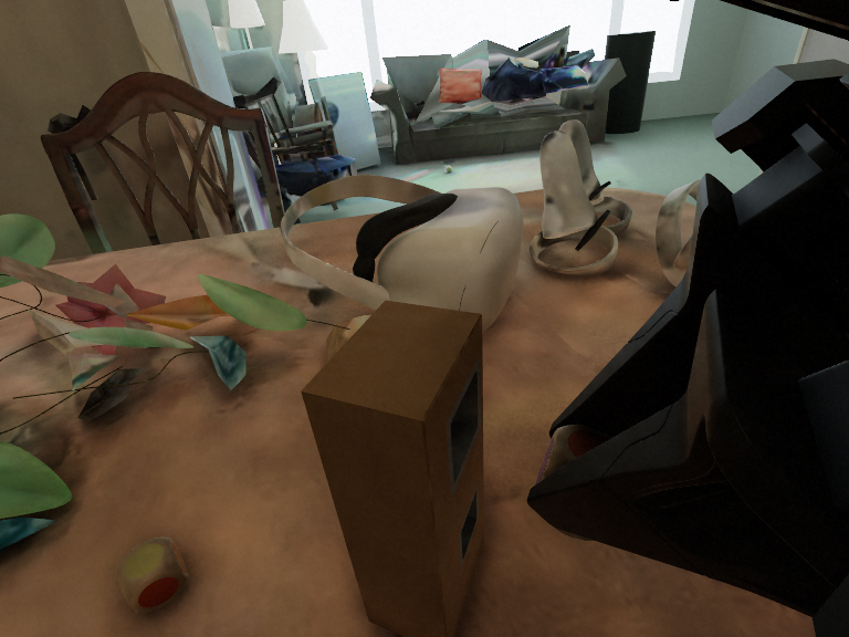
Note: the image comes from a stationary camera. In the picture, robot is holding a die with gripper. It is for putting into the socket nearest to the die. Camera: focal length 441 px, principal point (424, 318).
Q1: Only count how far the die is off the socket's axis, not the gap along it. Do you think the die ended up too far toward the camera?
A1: Yes
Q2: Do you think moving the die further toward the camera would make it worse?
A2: Yes
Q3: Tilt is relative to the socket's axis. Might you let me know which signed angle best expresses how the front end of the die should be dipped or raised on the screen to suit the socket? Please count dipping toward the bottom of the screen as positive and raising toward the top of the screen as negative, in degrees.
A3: +10°
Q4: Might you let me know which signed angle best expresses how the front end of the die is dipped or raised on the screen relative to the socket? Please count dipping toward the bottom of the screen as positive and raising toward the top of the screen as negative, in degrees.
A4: -10°
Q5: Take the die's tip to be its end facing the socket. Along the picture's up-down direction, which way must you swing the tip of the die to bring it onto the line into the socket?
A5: Downward
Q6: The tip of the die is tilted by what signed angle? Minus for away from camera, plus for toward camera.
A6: +7°
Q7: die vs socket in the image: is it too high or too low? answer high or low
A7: low
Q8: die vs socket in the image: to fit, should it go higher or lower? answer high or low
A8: high
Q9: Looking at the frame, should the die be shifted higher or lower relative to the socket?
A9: Higher
